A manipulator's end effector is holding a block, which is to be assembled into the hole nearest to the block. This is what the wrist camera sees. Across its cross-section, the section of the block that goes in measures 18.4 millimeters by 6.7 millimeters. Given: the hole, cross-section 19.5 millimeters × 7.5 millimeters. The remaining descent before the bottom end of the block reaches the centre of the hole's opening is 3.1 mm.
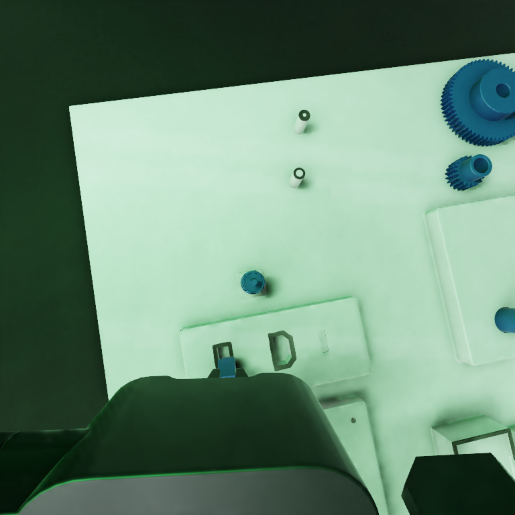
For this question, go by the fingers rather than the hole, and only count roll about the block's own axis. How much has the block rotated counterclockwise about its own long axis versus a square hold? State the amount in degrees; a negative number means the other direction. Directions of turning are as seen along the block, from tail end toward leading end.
6.4
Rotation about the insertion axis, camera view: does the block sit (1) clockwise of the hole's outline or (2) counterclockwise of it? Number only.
1
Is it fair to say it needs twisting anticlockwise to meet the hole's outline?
Yes
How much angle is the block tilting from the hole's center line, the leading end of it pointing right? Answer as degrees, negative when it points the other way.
0.7
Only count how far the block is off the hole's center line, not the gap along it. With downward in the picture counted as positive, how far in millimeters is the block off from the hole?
+4.8 mm
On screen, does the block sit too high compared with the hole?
No
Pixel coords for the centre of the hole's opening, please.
(224, 362)
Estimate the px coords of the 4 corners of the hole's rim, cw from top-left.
(216, 348), (228, 345), (233, 377), (221, 379)
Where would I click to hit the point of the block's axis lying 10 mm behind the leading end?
(228, 376)
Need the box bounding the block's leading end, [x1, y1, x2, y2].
[221, 356, 235, 388]
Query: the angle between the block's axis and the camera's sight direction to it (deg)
15.8°
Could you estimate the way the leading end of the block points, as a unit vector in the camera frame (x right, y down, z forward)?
[-0.06, 0.08, 0.99]
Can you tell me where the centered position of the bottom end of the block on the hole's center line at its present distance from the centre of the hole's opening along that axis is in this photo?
(224, 363)
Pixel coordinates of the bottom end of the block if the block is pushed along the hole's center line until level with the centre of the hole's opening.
(228, 370)
